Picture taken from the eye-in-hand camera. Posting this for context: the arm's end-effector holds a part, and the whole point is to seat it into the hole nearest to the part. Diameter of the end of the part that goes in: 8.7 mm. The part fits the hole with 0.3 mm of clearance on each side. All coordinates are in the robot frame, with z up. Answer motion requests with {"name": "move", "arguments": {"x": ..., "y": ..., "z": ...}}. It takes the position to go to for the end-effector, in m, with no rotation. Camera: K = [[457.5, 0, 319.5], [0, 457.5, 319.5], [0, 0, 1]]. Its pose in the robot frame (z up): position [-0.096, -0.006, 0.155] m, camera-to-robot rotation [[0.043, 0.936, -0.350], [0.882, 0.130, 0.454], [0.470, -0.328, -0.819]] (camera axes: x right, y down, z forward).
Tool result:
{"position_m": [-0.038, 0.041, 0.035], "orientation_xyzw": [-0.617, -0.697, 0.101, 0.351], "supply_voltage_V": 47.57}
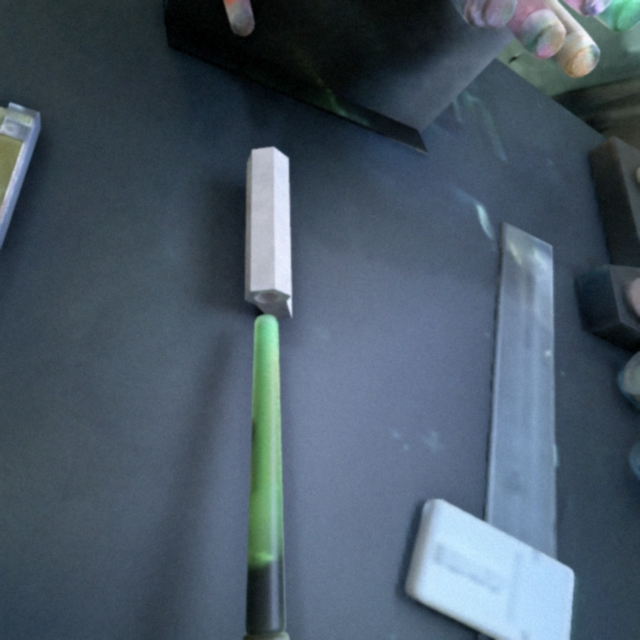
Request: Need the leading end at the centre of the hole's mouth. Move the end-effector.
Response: {"name": "move", "arguments": {"x": -0.044, "y": 0.040, "z": 0.038}}
